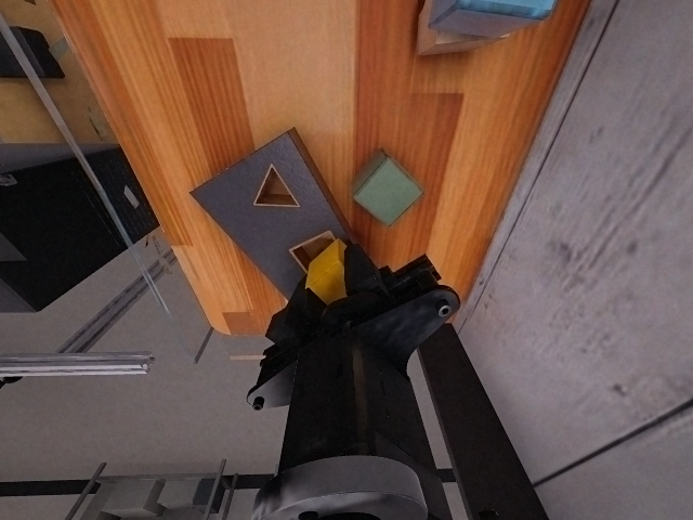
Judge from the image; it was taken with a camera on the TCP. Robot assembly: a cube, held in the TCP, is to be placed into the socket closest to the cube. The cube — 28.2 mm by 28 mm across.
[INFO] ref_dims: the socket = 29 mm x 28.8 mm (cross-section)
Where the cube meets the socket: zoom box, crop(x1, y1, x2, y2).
crop(270, 170, 430, 330)
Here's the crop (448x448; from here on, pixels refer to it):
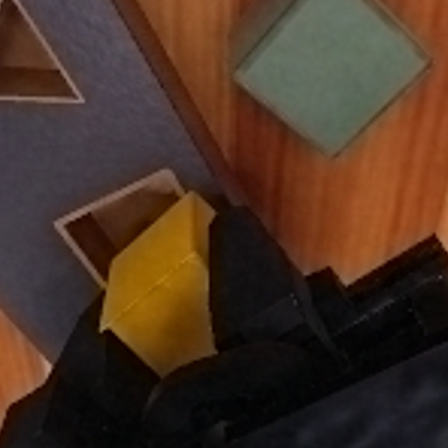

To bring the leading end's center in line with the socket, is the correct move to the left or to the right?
Left

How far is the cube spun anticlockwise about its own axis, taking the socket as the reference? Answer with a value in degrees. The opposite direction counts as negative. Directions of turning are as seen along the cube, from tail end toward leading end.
+16

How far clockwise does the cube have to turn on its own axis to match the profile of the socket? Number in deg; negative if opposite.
+16

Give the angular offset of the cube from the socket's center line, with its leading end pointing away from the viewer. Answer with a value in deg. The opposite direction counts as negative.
+5

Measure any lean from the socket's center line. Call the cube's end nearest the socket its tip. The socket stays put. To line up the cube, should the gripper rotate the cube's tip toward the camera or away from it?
Rotate the tip 5° toward the camera.

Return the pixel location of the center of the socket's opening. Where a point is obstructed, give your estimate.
(143, 245)

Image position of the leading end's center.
(190, 261)

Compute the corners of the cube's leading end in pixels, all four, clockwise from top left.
(109, 261), (192, 187), (271, 261), (189, 327)

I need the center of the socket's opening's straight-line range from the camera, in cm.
16.3 cm

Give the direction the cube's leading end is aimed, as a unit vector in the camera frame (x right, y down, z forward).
[-0.05, -0.50, 0.87]

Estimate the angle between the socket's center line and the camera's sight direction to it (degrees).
35°

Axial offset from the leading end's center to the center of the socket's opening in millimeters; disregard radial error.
4.0 mm

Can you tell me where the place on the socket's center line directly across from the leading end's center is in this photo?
(142, 255)

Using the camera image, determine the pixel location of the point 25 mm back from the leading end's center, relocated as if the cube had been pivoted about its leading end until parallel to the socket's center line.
(189, 330)

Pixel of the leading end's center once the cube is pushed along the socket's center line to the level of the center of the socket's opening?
(190, 252)
